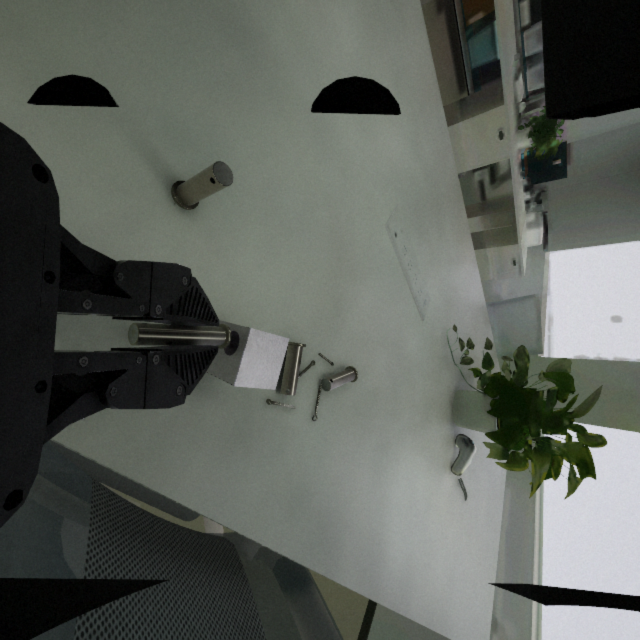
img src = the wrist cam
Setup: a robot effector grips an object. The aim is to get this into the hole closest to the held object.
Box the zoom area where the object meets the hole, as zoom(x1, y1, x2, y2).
zoom(100, 240, 270, 410)
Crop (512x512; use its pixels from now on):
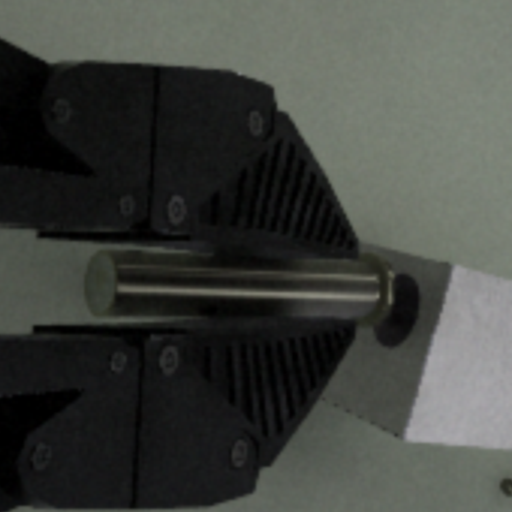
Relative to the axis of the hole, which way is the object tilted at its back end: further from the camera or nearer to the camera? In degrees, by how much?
6° nearer
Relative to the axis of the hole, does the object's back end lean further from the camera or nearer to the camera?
nearer
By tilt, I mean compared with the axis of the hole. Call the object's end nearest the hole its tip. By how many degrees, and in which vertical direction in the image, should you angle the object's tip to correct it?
10° down
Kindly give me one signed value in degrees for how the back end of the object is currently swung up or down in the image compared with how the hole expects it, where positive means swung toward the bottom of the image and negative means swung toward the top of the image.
+10°
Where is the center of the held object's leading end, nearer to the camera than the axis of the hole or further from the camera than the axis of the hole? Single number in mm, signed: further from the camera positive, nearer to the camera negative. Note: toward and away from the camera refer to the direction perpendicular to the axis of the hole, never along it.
-3.4
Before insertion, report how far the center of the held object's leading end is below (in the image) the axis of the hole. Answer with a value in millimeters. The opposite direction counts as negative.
-3.8
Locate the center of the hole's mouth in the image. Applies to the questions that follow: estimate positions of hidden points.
(395, 310)
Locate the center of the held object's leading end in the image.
(372, 289)
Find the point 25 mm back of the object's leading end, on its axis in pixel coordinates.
(281, 287)
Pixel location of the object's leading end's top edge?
(376, 252)
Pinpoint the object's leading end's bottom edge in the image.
(367, 327)
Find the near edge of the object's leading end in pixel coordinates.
(396, 294)
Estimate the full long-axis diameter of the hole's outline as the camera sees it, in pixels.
76
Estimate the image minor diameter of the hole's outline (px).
44
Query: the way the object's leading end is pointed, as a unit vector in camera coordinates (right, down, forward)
[0.56, 0.06, 0.82]
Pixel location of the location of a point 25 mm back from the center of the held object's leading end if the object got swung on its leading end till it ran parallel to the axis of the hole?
(279, 268)
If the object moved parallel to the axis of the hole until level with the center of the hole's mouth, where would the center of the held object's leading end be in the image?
(406, 297)
